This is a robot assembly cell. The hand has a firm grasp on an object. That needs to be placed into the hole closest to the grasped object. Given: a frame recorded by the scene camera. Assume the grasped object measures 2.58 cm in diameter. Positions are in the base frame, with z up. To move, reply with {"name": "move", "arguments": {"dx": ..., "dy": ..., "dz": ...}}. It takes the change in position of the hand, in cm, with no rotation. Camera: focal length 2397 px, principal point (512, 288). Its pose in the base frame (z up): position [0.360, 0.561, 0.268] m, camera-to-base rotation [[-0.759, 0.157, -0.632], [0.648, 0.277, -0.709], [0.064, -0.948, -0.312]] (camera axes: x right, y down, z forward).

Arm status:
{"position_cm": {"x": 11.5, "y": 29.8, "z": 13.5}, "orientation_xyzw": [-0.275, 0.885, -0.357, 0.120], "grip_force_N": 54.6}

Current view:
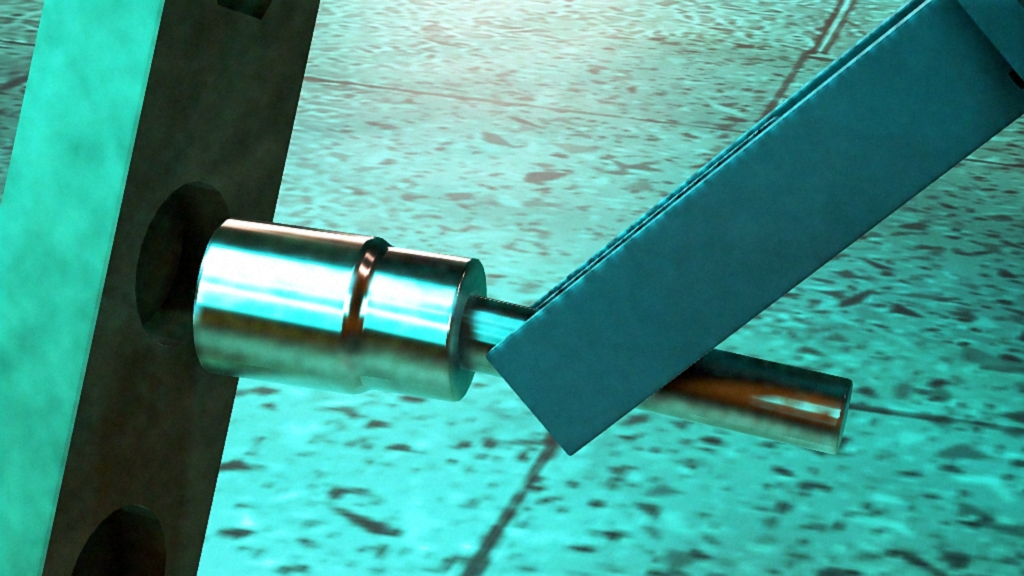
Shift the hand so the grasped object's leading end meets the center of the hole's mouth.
{"name": "move", "arguments": {"dx": -0.1, "dy": -1.2, "dz": 0.2}}
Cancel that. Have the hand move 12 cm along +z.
{"name": "move", "arguments": {"dx": 0.0, "dy": 0.0, "dz": 12.0}}
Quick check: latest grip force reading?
54.6 N
